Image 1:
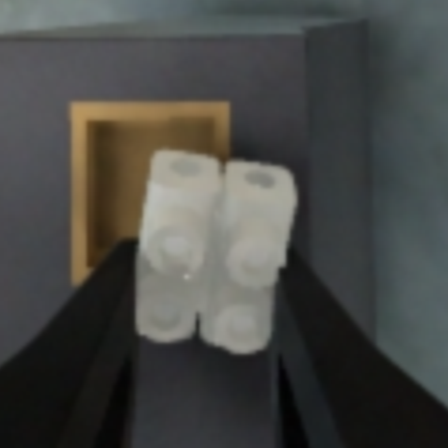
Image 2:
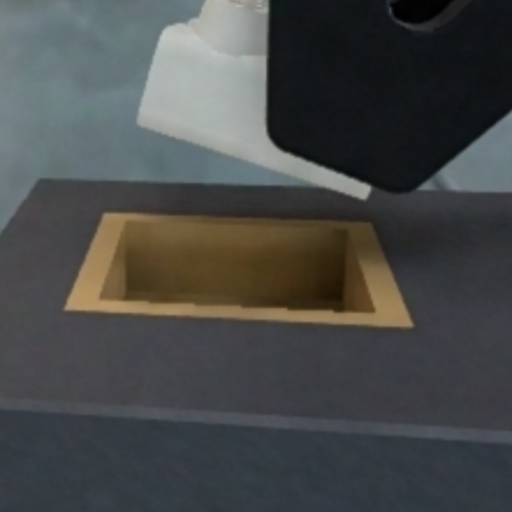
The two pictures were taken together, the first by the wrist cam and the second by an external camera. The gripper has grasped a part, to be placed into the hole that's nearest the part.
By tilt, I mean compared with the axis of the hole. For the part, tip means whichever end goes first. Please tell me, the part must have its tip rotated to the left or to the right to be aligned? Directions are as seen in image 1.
To the right.
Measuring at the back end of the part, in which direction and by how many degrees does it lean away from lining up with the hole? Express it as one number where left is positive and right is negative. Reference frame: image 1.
-4°
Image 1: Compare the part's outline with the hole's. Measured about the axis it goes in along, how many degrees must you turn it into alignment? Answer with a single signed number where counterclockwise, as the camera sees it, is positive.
+10 degrees
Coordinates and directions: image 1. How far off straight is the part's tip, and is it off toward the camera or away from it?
15°, toward the camera
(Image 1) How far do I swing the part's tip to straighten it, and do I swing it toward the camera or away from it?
15°, away from the camera
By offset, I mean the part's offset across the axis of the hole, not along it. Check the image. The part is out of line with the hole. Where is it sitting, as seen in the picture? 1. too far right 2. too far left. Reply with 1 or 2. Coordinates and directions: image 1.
1
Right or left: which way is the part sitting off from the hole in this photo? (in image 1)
right
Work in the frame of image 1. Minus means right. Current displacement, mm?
-10.4 mm
